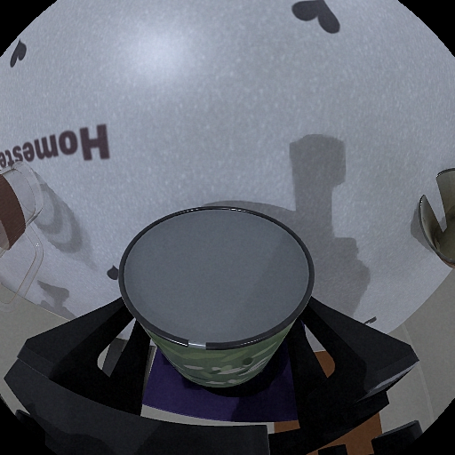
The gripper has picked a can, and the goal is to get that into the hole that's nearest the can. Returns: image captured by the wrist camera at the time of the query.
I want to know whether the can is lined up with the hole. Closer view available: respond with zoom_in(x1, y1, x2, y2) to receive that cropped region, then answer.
zoom_in(90, 185, 360, 455)
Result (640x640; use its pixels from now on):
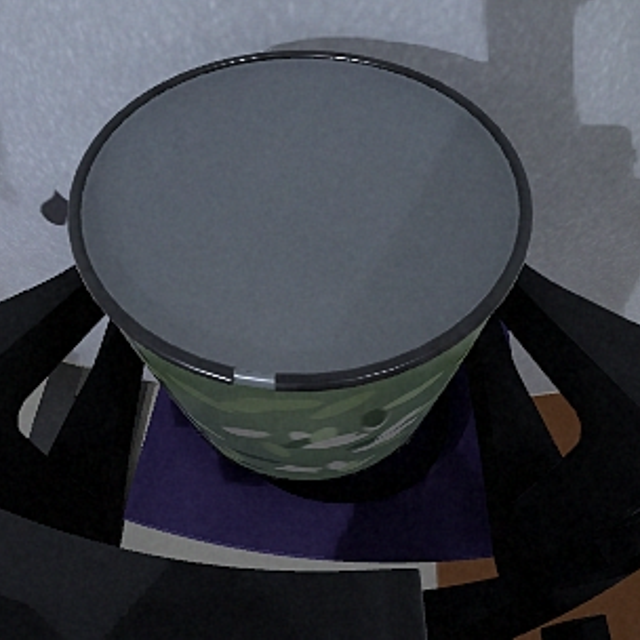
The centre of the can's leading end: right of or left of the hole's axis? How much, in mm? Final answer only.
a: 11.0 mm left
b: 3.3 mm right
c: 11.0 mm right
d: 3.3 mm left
a
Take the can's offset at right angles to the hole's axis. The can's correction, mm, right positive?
11.0 mm
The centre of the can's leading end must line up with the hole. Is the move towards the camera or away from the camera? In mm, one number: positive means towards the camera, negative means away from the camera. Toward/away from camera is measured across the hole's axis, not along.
4.3
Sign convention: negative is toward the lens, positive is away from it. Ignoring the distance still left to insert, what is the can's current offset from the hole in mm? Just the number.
4.3
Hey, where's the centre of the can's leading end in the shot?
(305, 360)
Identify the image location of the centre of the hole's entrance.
(344, 380)
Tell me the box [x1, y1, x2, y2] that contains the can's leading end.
[175, 259, 436, 483]
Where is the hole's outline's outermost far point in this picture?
(345, 274)
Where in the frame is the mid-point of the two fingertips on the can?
(304, 250)
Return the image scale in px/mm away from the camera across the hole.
3.1
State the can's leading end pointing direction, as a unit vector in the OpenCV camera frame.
[-0.02, 0.82, 0.57]
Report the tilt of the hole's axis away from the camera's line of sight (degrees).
20°
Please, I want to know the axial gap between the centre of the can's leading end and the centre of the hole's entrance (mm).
4.2 mm
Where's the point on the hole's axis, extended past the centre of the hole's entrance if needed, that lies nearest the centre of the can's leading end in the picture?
(345, 375)
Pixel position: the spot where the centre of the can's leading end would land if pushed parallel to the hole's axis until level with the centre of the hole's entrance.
(306, 365)
